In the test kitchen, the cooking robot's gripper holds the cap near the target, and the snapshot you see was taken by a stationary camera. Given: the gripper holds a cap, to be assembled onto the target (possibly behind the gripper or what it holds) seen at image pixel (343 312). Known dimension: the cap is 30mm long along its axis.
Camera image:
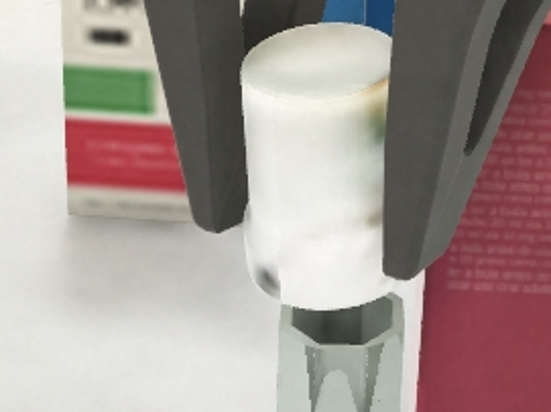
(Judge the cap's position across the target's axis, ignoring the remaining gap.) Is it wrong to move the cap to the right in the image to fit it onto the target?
No
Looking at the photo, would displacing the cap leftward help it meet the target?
No
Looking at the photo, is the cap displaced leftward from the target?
Yes
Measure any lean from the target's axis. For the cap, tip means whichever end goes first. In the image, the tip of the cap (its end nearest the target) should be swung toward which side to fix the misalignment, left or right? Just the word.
left
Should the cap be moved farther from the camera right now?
Yes
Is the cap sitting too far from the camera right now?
No
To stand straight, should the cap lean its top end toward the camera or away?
away
